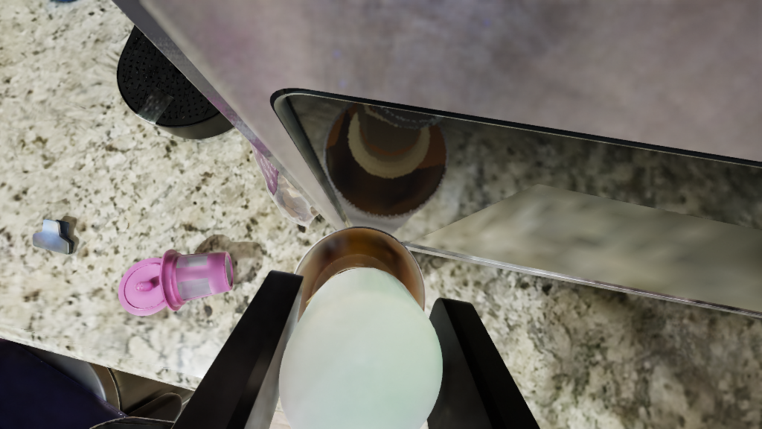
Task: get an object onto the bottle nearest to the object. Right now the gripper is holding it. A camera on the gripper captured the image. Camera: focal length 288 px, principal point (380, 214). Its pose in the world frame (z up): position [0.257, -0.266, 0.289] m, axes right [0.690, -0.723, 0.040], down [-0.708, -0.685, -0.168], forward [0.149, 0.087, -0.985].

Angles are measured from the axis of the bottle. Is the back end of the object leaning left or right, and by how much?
Right, 5°

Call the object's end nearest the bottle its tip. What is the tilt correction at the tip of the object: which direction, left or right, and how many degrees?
Right, 5°

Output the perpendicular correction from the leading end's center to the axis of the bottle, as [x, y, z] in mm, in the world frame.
[-1.7, 3.1, 0.0]

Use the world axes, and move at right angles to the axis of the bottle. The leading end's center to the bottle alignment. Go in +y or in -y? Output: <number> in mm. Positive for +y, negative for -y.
3.1

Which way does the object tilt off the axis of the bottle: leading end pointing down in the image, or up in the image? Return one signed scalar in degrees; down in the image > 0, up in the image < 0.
-6

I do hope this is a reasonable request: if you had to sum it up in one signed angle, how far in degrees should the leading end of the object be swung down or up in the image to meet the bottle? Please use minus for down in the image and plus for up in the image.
-6°

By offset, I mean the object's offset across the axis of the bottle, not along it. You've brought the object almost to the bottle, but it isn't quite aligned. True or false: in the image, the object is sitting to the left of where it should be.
False

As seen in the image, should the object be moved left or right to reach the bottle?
Left

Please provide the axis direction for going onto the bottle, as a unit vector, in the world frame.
[0.00, 0.00, -1.00]

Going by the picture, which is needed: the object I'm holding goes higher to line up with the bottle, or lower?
higher

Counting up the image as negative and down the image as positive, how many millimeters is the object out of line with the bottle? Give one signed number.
+0.9 mm

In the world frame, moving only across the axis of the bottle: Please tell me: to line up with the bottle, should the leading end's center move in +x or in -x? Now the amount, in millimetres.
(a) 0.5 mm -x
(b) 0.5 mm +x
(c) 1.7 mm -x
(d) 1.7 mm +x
c

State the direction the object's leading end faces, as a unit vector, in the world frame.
[0.01, 0.14, -0.99]

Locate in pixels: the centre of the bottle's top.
(349, 320)

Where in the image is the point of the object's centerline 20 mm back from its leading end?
(367, 359)

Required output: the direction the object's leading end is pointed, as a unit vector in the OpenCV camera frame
[-0.13, 0.06, 0.99]

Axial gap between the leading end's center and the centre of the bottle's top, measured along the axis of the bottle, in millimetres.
Can't tell exactly from nearly end-on: roughly 0 to 8 mm. A side view would settle it.

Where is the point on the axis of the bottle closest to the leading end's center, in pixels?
(348, 322)

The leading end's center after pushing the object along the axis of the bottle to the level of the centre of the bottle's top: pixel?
(361, 323)

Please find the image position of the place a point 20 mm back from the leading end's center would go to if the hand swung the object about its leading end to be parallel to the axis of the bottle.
(358, 348)

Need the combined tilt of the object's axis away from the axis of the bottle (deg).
8 degrees
